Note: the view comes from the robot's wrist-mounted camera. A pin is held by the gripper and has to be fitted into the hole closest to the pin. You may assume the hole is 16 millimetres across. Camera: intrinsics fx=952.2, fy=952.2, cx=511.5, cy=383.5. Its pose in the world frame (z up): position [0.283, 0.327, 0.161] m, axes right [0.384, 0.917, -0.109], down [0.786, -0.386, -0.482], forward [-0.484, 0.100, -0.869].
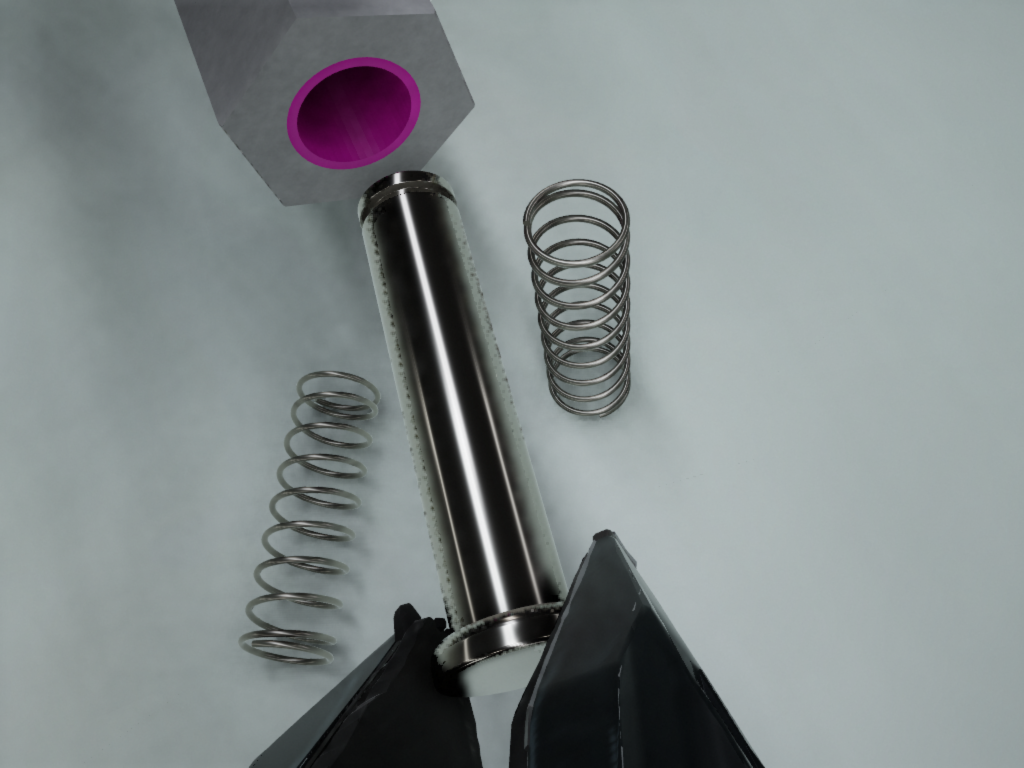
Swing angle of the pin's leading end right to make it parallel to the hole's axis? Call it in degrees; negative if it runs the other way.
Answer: -9

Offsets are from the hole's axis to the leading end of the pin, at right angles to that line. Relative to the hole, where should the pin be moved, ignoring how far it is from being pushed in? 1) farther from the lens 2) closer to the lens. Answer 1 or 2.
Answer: 1

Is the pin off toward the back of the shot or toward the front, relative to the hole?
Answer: Toward the front

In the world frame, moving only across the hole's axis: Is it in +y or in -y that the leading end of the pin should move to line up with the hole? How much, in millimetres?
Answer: -y, 0.9 mm

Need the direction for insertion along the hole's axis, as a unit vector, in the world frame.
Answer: [-1.00, 0.00, 0.00]

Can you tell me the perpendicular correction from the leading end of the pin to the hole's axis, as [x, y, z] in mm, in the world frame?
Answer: [0.0, -0.9, -3.4]

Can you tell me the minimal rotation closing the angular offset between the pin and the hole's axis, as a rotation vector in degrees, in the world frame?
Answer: [0, -1, 9]
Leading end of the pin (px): [405, 201]
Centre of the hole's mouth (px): [355, 116]
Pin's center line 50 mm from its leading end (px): [503, 587]
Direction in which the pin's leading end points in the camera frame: [-0.24, -0.84, 0.48]
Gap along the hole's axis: 20.4 mm
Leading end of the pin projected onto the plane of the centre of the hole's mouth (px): [355, 95]
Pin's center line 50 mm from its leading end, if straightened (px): [575, 558]
